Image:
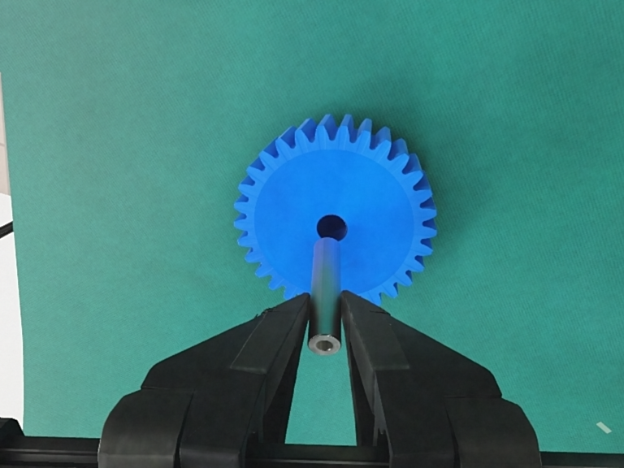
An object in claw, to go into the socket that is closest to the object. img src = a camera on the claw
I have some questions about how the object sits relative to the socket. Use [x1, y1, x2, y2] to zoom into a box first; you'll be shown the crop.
[240, 190, 410, 360]
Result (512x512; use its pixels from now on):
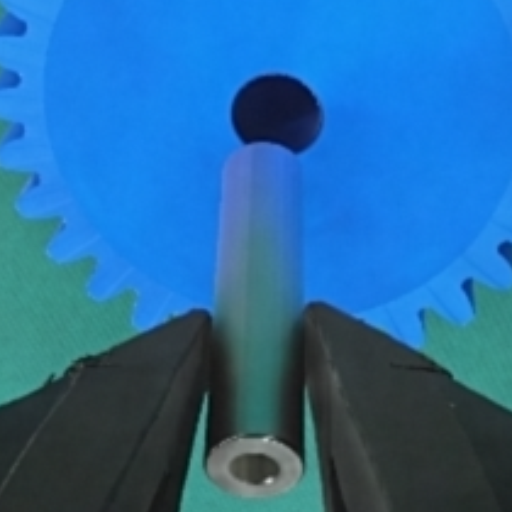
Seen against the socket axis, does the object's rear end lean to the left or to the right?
right
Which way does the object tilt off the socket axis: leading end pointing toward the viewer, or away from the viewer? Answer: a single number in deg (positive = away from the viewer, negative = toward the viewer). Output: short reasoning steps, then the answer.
If it were straight, the object would be seen about 27° from end-on
It's seen about 40° from end-on
Its rear end leans 40 - 27 = 13° away from the viewer, so its leading end points toward the viewer
Answer: -13
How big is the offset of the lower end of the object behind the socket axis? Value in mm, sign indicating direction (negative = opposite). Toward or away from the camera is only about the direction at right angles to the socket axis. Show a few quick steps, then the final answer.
Leading end at (263, 172), socket at (276, 116)
Gap along the axis ≈ 14.3 mm
Pushed straight in, it lands at (273, 132)
Its miss has a component of 16.3 px away from the viewer
Scale that way ≈ 5.69 px/mm
Offset = 16.3 / 5.69 = 2.9 mm
Answer: 2.9
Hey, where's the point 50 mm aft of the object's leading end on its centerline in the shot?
(254, 445)
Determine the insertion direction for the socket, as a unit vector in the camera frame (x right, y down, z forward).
[0.14, -0.42, 0.90]
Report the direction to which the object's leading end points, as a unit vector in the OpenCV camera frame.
[0.05, -0.62, 0.78]
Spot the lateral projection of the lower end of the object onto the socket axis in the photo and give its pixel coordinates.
(266, 155)
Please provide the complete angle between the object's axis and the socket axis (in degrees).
15°
